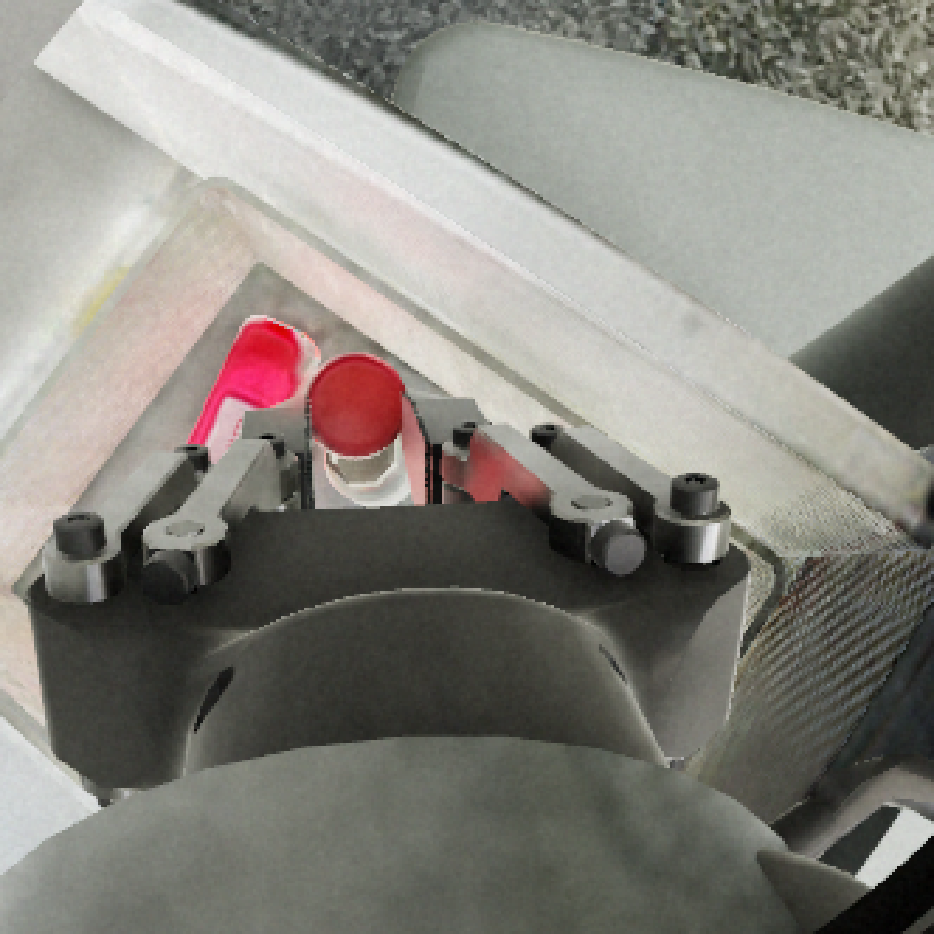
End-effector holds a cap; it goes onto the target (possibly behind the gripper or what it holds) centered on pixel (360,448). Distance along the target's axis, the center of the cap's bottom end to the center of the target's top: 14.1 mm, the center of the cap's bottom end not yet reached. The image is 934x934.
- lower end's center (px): (354, 409)
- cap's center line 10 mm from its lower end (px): (355, 405)
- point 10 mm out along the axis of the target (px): (355, 444)
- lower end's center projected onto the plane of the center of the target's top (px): (360, 418)
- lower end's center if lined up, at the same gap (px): (354, 442)
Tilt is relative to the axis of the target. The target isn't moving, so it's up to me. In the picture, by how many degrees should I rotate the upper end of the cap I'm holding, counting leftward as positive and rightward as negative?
7.6°
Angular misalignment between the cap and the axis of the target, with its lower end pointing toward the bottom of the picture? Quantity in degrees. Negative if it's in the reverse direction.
-3.1
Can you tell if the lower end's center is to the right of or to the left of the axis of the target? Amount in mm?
0 mm
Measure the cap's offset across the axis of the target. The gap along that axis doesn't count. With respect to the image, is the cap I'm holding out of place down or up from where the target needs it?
up
